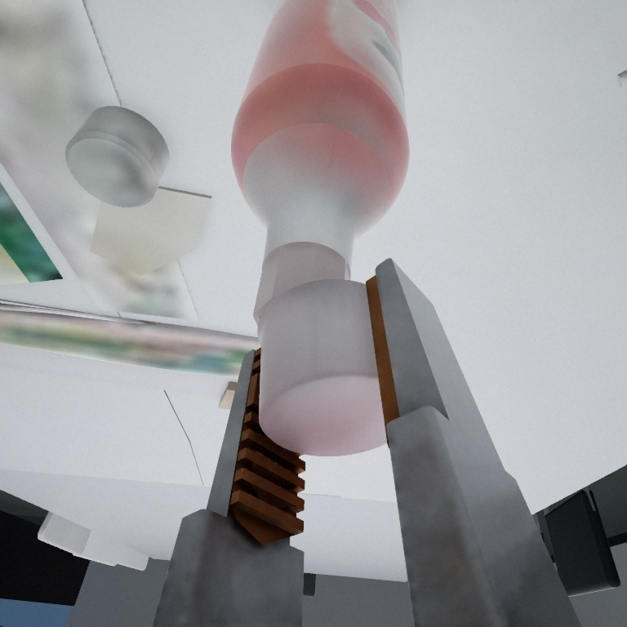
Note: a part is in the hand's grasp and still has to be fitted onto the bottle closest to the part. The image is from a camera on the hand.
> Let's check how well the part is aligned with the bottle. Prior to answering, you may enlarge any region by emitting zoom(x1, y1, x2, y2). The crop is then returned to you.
zoom(200, 160, 540, 500)
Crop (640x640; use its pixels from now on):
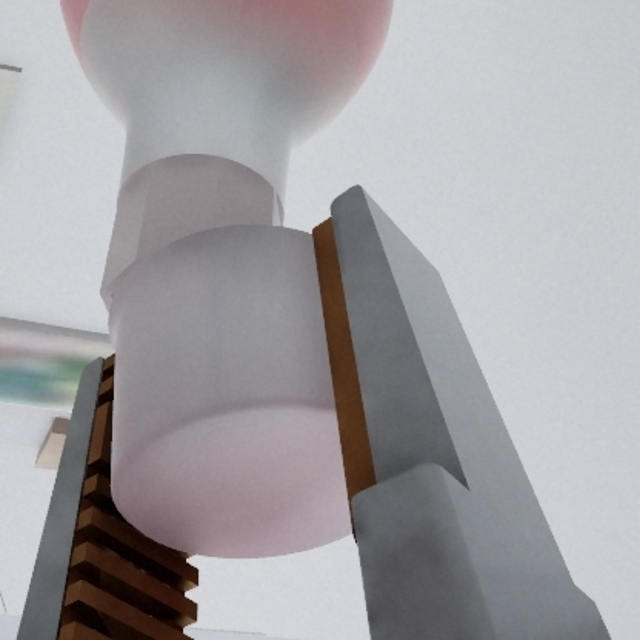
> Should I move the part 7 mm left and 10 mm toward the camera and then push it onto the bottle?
No. That move goes the wrong way. Tilt the part's rear end 7.5° left and 7.7° away from the camera, pivoting on its leading end. Move the part 7 mm left and 10 mm away from the camera. Then slide it straight on.
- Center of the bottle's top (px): [189, 311]
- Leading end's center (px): [242, 325]
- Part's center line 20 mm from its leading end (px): [258, 472]
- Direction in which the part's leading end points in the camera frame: [-0.06, -0.71, 0.70]
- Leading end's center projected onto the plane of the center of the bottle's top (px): [245, 270]
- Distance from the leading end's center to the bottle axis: 12 mm
